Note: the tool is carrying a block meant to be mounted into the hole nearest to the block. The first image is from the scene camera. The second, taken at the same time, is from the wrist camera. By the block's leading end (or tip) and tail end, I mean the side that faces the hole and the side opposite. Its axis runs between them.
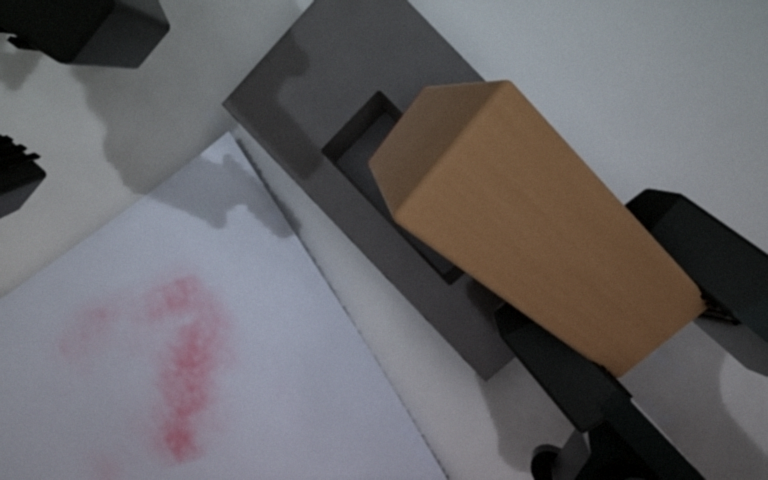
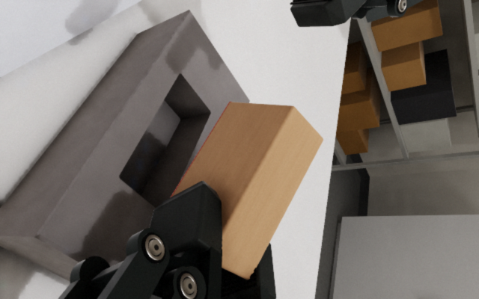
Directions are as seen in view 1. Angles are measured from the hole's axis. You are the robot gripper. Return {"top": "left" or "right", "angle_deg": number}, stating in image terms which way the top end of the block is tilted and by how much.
{"top": "right", "angle_deg": 12.9}
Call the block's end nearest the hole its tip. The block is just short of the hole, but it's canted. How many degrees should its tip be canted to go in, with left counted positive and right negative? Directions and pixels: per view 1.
-12.9°
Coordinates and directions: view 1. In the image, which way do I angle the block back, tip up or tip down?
Tip down
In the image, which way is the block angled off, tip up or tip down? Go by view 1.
Tip up
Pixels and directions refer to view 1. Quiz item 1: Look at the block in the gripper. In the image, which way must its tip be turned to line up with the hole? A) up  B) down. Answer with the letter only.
B
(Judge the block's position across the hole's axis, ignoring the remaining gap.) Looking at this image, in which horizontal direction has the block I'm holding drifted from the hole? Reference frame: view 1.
To the right.
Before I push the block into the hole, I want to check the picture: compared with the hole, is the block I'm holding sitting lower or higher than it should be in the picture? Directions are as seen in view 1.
lower
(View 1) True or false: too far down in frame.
True
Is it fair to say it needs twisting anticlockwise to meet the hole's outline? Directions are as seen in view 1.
No
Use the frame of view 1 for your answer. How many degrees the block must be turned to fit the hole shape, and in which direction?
8.1° clockwise
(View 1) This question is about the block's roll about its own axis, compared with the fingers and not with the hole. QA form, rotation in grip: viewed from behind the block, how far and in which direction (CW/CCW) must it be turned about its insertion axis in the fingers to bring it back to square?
6.9° CW
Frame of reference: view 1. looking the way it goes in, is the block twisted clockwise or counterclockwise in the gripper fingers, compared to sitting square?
counterclockwise
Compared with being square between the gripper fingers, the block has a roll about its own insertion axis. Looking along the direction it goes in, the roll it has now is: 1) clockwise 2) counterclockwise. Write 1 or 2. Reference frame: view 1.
2
